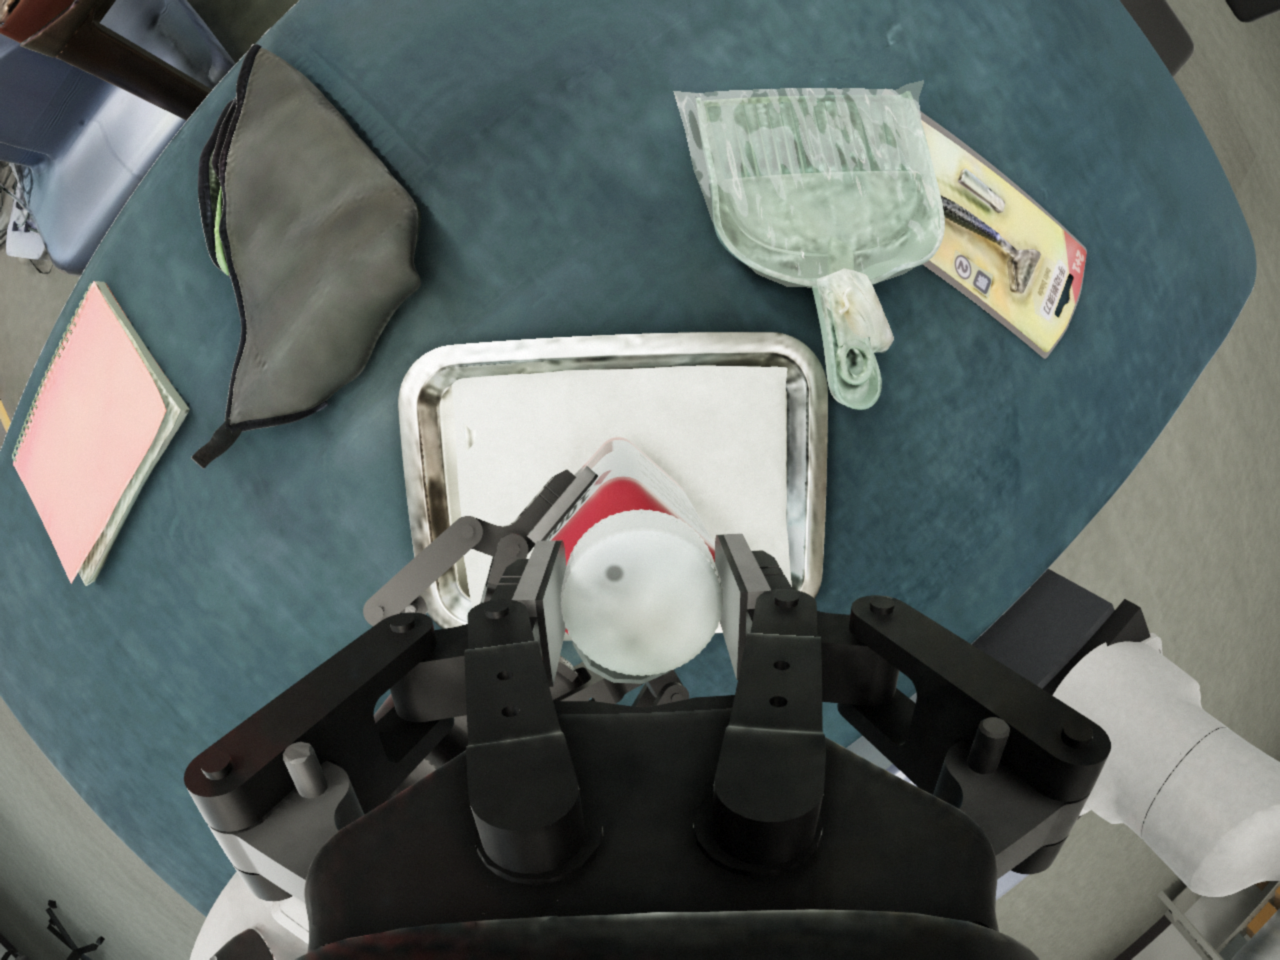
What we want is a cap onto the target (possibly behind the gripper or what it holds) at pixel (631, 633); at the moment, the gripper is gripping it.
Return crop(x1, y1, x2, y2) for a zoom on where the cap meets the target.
crop(400, 390, 830, 820)
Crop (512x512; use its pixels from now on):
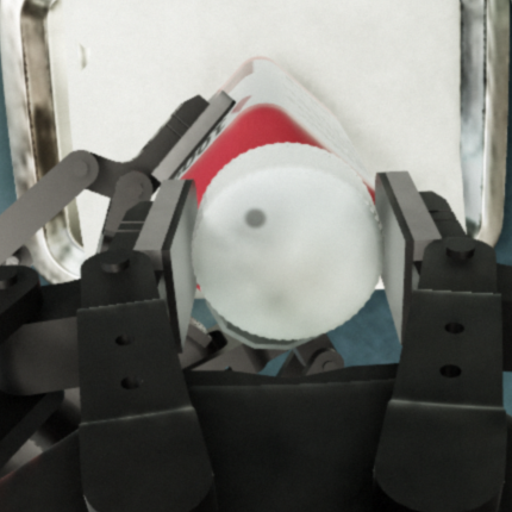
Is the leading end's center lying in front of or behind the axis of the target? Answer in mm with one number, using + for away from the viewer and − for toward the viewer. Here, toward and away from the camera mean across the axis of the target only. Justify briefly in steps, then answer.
Leading end at [286, 227], target at [275, 289]
Gap along the axis ≈ 5.5 mm
Pushed straight on, it lands at [285, 218]
Its miss has a component of 69.6 px toward the viewer
Scale that way ≈ 3.79 px/mm
Offset = 69.6 / 3.79 = 18.4 mm
Answer: -18.4
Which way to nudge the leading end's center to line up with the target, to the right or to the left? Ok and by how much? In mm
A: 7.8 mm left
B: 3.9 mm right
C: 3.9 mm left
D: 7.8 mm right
C
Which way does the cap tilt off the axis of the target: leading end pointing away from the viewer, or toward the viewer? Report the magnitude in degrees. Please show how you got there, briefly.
If it were straight, the cap would be seen about 21° from end-on
It's seen about 22° from end-on
Its rear end leans 22 - 21 = 1° away from the viewer, so its leading end points toward the viewer
Answer: Toward, 1°
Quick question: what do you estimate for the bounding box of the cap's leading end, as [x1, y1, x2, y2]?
[197, 141, 375, 305]
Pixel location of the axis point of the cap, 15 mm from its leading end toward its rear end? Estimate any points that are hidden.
[288, 254]
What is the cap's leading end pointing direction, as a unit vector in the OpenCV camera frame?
[-0.03, -0.21, 0.98]
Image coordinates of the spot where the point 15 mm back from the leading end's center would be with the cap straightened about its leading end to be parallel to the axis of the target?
[289, 252]
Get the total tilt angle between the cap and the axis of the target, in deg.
1°
